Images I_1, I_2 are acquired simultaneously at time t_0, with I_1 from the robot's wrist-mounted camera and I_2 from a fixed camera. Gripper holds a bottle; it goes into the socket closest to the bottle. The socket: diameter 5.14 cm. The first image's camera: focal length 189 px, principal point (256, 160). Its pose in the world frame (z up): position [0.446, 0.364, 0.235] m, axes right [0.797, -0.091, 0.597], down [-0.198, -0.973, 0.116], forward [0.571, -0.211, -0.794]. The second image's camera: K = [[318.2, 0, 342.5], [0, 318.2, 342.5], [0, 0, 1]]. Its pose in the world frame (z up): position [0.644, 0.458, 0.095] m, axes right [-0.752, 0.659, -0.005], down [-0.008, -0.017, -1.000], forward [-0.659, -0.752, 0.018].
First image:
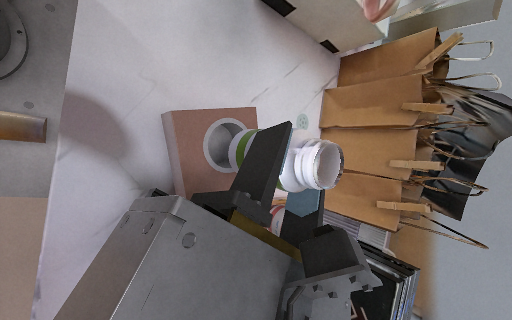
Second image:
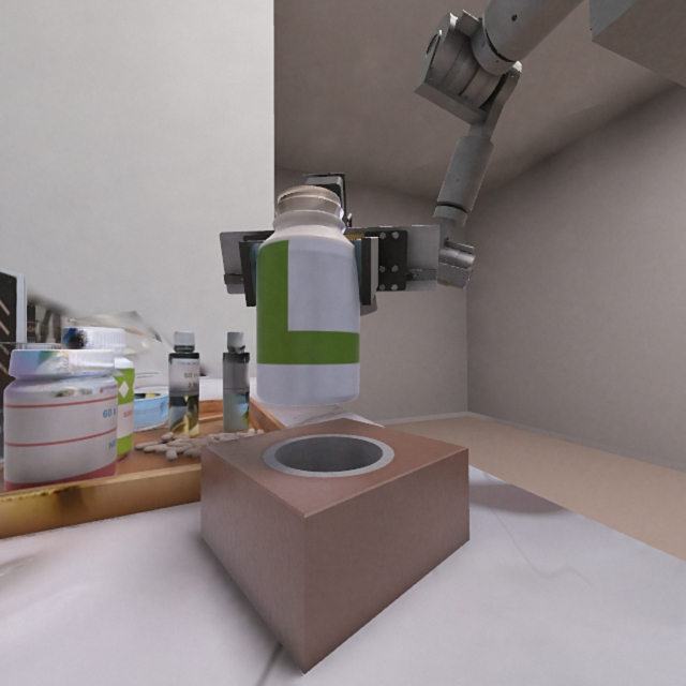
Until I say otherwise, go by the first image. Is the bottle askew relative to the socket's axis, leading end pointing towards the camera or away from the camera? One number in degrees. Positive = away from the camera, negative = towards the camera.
1

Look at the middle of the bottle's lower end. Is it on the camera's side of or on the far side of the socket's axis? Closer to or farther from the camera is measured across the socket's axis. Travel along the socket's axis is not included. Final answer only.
Far side
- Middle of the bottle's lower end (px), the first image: (247, 152)
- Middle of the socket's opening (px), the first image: (229, 145)
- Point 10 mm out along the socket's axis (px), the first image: (234, 146)
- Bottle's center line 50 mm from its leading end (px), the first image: (281, 158)
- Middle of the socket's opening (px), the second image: (329, 451)
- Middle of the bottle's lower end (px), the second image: (308, 398)
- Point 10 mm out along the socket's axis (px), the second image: (329, 430)
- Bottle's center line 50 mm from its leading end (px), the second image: (309, 295)
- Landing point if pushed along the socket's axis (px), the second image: (309, 450)
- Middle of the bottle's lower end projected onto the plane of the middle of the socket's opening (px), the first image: (235, 151)
